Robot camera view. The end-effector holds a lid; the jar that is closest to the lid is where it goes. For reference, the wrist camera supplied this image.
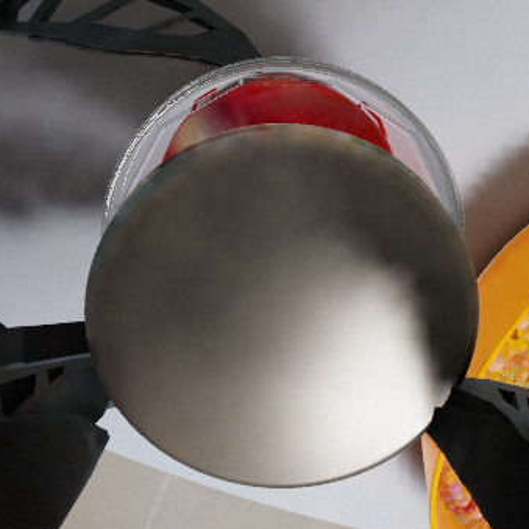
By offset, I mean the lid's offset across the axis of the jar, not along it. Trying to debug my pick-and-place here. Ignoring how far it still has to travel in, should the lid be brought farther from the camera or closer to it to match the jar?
Closer

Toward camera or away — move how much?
14 mm toward the camera.

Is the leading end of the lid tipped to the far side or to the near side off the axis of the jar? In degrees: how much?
Far side, 0.2°

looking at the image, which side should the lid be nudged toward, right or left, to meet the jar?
right

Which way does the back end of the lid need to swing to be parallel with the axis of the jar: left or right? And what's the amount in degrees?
Right, 1.4°

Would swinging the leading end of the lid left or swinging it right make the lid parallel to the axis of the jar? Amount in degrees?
Left, 1.4°
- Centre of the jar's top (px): (284, 255)
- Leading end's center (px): (282, 322)
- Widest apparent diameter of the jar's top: 368 px
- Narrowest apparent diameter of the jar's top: 349 px
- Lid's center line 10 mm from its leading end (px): (282, 344)
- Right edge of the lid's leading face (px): (470, 307)
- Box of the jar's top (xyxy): [99, 60, 465, 412]
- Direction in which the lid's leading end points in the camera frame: [0.03, -0.34, 0.94]
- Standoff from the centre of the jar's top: 4 mm
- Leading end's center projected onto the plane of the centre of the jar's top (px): (281, 314)
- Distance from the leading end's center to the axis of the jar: 14 mm
